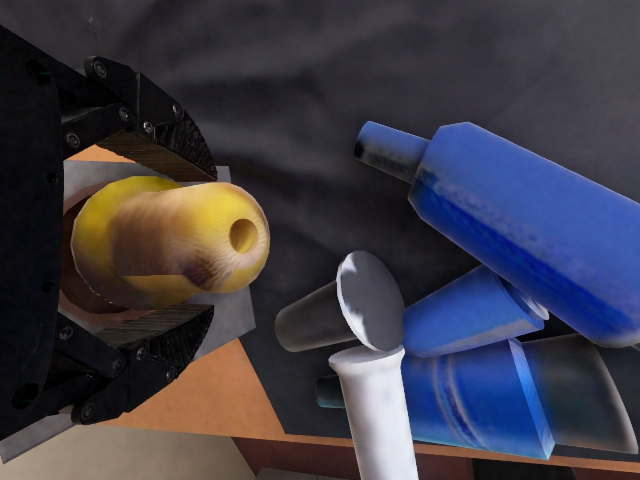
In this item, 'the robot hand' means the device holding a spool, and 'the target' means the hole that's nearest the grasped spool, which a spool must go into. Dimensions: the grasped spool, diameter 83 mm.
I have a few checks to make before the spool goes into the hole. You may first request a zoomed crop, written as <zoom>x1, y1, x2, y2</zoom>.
<zoom>0, 70, 340, 410</zoom>
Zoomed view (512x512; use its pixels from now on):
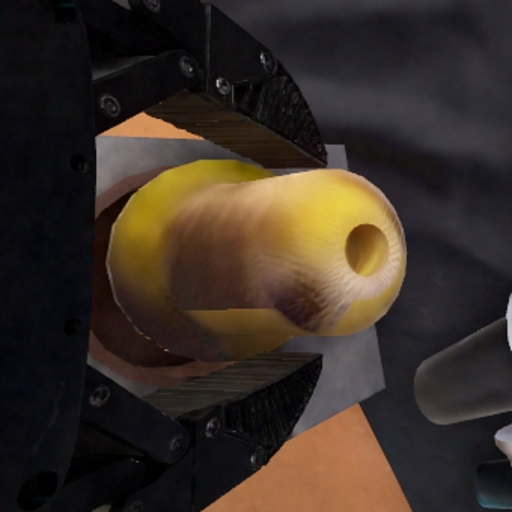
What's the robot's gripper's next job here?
Shift the spool 6 mm down in the image and 6 mm towards the camera. Then slide it straight in.
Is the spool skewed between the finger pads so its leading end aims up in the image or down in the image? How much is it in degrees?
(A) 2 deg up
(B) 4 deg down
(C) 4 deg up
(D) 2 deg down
D
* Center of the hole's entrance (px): (208, 275)
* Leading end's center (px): (235, 260)
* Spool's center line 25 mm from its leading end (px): (263, 258)
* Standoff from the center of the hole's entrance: 11 mm
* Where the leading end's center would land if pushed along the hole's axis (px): (223, 261)
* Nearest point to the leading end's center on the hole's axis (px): (219, 274)
